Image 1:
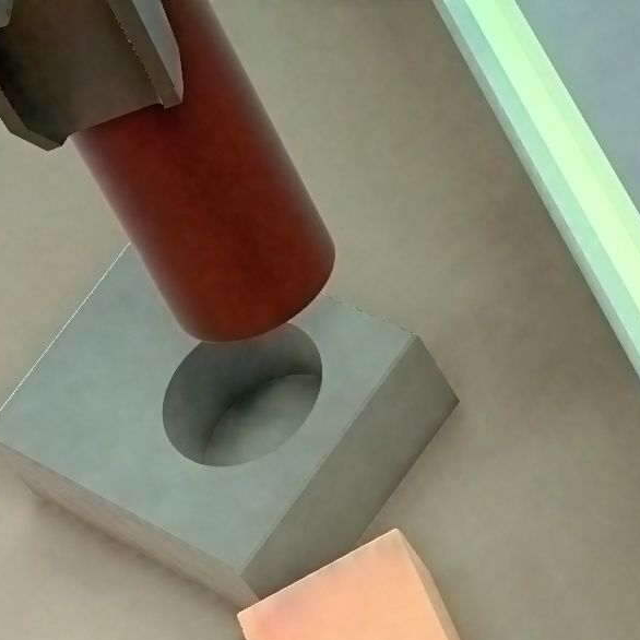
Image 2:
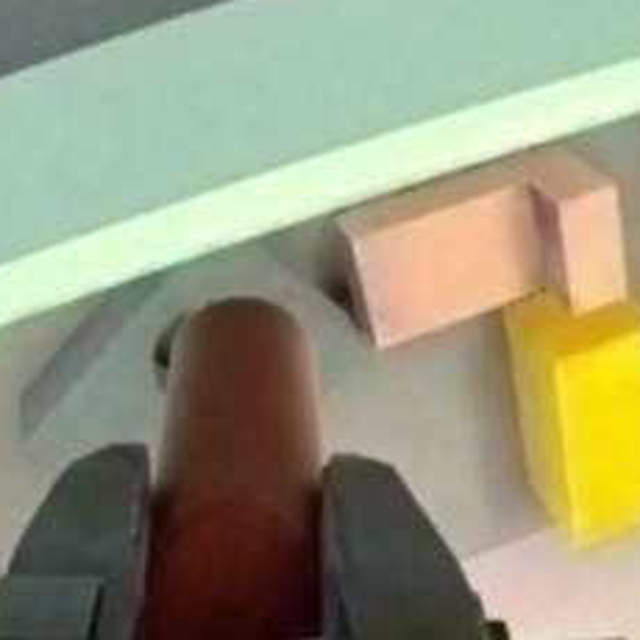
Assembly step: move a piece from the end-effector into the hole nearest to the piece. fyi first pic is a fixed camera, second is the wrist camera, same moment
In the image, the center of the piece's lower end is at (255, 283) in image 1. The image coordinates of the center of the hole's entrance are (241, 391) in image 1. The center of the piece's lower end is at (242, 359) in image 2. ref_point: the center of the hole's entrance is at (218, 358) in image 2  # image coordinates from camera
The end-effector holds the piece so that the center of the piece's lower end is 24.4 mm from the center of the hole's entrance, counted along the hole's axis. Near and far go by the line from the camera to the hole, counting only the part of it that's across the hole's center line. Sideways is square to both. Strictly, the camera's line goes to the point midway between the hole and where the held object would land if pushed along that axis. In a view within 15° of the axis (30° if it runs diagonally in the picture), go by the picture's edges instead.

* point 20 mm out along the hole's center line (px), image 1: (189, 322)
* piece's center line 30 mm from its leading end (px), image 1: (173, 133)
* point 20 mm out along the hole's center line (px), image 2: (237, 407)
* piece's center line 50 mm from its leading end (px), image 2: (239, 524)
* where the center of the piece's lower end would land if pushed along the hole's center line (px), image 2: (218, 303)
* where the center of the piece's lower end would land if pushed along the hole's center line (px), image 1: (316, 369)
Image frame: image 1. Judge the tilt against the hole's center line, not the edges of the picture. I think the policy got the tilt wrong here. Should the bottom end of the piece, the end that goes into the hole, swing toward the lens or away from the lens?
away
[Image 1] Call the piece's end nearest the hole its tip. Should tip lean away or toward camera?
away
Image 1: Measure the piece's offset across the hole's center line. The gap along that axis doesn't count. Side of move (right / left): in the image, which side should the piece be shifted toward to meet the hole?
Left
